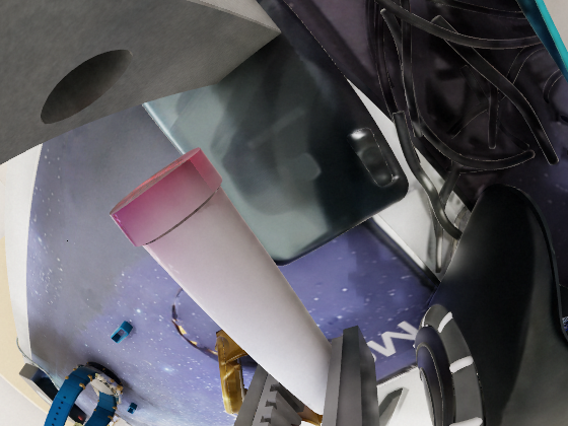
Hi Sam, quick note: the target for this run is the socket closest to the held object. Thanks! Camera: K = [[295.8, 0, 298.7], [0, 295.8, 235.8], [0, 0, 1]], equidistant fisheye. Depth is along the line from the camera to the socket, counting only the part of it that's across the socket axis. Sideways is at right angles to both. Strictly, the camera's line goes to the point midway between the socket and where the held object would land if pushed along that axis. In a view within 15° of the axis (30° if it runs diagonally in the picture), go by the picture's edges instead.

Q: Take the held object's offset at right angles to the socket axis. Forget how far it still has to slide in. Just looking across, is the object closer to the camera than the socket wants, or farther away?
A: closer
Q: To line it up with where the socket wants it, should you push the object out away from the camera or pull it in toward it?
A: Push out
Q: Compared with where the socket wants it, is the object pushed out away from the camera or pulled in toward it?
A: Pulled in
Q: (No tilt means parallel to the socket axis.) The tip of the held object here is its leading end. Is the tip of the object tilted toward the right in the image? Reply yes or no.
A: yes
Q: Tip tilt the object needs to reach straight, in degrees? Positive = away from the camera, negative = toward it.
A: +7°
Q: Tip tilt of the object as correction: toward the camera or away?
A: As correction, the tip should be tilted 7° away from the camera.
